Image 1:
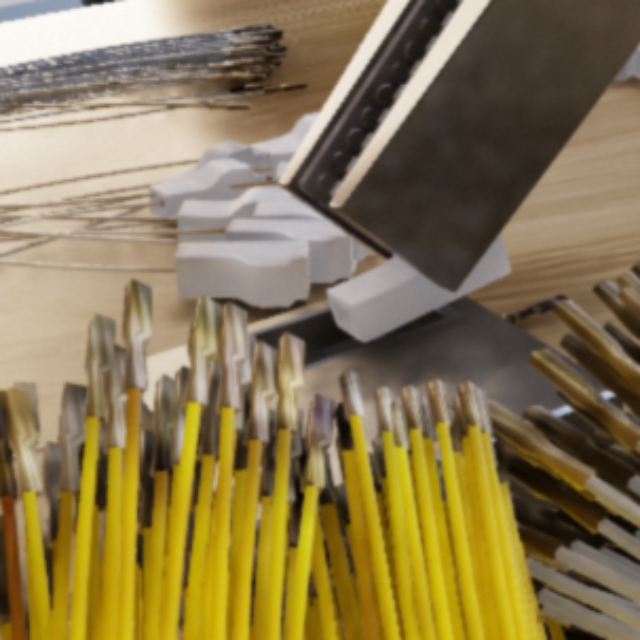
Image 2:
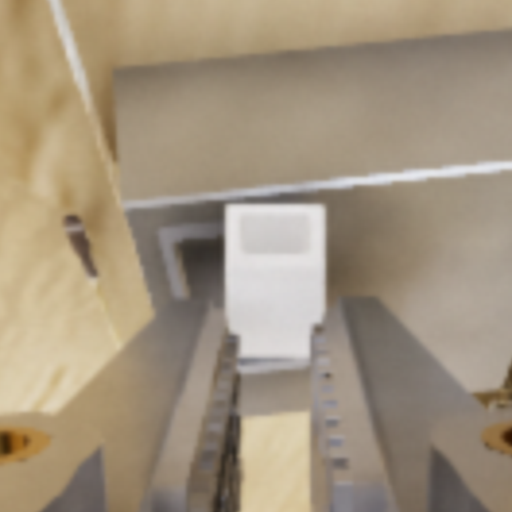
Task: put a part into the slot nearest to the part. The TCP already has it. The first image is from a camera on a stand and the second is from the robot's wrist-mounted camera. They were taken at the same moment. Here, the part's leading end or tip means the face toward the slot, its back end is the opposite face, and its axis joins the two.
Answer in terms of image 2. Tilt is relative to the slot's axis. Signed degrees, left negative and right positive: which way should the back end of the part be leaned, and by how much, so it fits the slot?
+6°

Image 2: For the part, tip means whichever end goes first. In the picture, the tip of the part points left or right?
right

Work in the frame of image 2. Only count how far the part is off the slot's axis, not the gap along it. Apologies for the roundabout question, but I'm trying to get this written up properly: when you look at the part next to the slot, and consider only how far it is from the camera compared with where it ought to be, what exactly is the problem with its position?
It's too close to the camera

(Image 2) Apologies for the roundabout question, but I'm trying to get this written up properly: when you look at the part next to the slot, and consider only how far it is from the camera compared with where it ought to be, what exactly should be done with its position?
Move it farther from the camera

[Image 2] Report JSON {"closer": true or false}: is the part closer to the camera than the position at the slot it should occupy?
{"closer": true}

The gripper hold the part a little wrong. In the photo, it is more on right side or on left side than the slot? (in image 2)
Right side

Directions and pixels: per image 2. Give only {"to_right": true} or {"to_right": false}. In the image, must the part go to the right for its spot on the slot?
{"to_right": false}

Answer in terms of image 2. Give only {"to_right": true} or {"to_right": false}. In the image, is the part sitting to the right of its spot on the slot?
{"to_right": true}

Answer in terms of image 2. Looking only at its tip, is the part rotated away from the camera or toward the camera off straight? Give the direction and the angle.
Toward the camera, 8°

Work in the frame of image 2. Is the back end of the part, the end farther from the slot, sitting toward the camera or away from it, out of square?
Away from it

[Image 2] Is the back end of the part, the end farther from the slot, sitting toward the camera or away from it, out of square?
Away from it
